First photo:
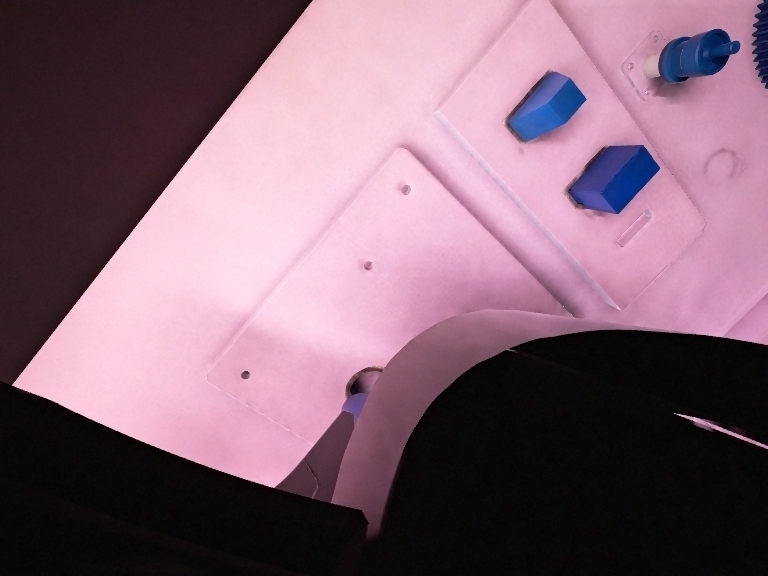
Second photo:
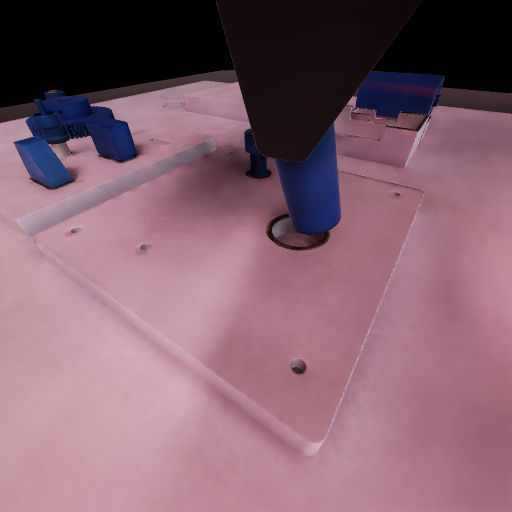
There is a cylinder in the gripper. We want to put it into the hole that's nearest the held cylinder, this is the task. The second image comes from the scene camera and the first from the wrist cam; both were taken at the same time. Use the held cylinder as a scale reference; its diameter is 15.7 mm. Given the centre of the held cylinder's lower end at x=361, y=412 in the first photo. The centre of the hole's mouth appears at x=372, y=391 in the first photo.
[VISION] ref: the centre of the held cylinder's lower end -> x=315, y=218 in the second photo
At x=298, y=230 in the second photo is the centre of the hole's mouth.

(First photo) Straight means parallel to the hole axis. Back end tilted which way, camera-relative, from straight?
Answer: Toward the camera.
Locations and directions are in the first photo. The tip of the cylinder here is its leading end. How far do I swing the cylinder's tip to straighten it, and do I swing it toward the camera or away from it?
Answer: 17°, toward the camera
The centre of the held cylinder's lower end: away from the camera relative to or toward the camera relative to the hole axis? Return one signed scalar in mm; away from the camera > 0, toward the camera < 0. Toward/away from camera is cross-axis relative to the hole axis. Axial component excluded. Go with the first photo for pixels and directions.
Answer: 2.0
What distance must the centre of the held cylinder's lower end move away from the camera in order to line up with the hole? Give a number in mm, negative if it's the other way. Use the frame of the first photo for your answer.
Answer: -2.0
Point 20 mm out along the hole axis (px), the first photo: x=381, y=421
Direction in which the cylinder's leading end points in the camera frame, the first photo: [-0.13, -0.02, 0.99]
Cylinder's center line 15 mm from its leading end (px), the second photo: x=308, y=177
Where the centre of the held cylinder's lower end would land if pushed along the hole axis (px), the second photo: x=312, y=239
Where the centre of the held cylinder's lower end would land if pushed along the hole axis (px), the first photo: x=358, y=400
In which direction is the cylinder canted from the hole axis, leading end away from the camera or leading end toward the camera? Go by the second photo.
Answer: Away
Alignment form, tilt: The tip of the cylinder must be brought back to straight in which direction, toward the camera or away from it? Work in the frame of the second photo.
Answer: The tip must be brought back 9° toward the camera.
